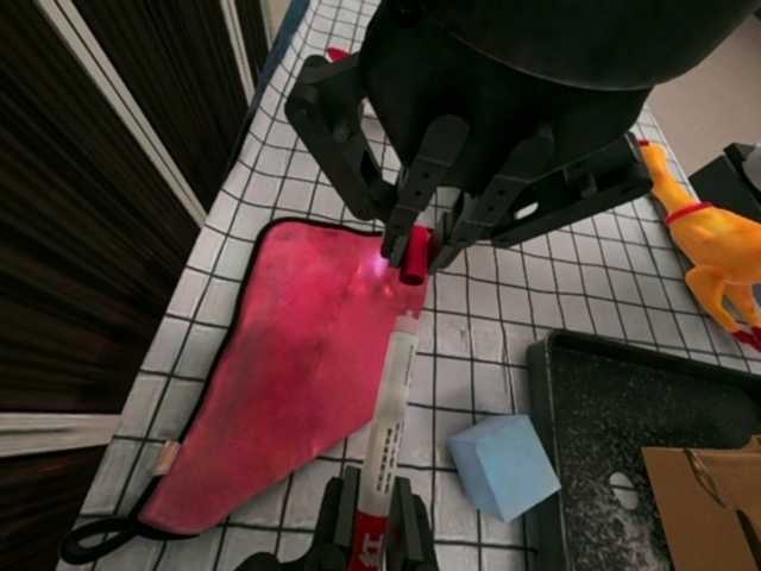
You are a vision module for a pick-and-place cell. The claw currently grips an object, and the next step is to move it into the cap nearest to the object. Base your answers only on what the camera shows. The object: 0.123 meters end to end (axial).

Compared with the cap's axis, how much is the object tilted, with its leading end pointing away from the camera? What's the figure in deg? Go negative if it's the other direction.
0

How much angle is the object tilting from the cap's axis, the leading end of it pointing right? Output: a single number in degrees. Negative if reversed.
5

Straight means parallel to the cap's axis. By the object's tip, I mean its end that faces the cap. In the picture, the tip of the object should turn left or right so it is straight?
left

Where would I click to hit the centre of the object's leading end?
(409, 310)

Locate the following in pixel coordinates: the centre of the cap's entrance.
(411, 280)

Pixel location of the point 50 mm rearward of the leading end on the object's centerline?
(391, 403)

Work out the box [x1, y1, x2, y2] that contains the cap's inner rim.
[400, 275, 423, 285]

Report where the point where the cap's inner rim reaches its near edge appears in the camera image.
(412, 275)

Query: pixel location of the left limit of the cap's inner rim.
(400, 279)

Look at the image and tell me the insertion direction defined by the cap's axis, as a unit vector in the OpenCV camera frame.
[0.13, -0.89, 0.43]

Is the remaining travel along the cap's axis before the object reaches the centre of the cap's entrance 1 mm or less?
no

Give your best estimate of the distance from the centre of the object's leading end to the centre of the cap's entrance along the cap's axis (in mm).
19.0 mm

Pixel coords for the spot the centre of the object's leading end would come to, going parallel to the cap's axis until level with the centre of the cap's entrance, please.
(412, 280)

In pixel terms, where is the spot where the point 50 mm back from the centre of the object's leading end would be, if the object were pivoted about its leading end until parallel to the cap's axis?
(400, 405)

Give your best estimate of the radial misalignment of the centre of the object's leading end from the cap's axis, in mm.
0.6 mm
